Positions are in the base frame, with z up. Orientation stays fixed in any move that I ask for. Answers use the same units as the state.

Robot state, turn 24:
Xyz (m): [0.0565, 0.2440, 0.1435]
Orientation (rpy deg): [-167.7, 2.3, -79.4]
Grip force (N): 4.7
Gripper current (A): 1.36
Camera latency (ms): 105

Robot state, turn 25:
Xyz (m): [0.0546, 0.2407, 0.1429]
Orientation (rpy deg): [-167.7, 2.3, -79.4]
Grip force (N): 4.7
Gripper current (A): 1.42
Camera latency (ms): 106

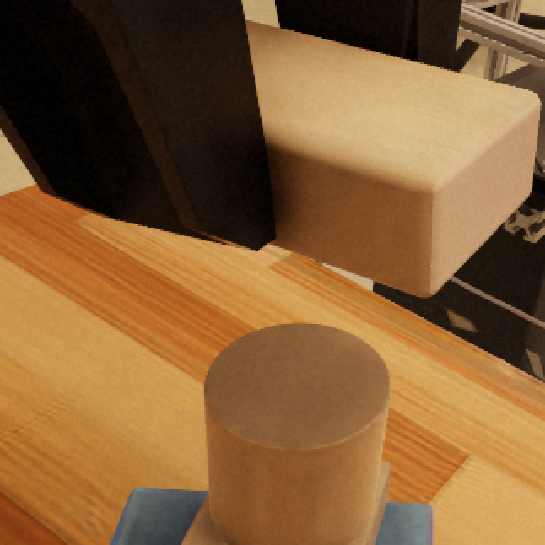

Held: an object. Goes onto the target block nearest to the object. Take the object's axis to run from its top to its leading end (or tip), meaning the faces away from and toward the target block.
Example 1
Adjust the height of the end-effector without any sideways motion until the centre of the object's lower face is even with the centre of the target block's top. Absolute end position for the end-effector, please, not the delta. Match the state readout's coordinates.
[0.0546, 0.2407, 0.1064]

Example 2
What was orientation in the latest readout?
[-167.7, 2.3, -79.4]
